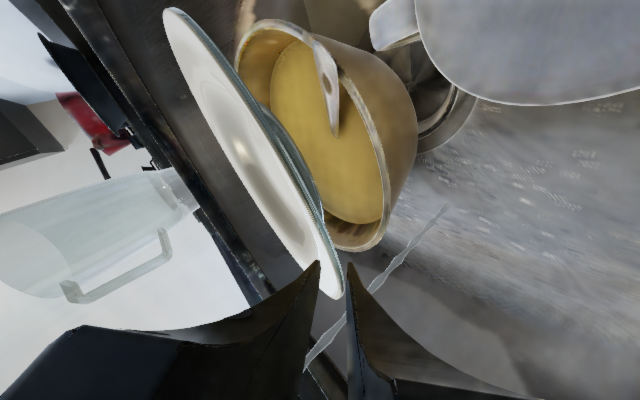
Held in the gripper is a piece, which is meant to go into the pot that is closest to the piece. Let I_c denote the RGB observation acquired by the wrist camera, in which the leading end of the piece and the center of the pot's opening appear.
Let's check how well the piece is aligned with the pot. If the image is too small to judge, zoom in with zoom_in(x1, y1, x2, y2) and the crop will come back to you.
zoom_in(80, 0, 470, 390)
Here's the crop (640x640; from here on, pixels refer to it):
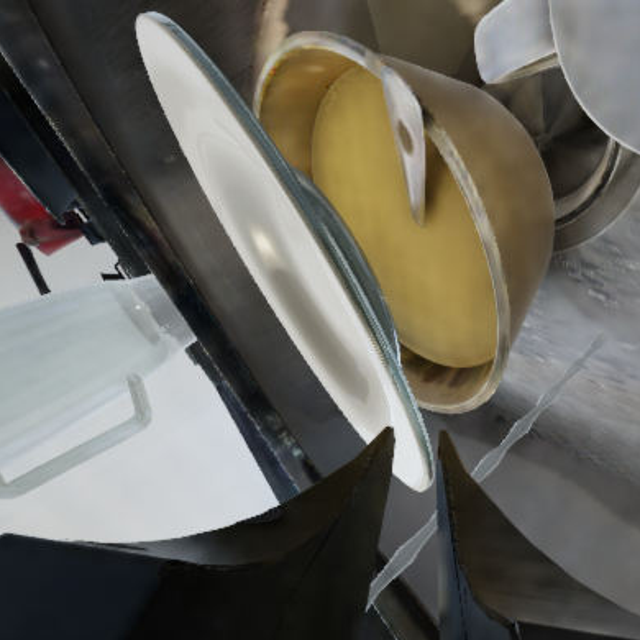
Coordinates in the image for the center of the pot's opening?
[353, 267]
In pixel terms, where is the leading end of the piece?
[334, 277]
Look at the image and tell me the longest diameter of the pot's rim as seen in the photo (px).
388 px
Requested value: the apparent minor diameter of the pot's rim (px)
180 px
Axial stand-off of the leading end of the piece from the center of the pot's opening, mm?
14.4 mm
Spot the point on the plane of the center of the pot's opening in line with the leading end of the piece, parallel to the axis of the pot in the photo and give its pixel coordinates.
[355, 266]
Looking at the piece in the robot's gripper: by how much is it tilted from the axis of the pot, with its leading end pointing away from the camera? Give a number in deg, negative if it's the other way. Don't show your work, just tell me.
-7
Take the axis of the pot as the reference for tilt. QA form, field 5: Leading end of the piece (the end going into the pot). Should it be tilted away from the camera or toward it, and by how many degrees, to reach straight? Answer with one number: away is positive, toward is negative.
7°
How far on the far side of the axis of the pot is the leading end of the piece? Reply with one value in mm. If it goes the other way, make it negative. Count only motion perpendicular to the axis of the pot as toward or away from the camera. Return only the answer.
-2.5
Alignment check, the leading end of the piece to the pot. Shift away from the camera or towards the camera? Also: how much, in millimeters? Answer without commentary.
away, 2.5 mm
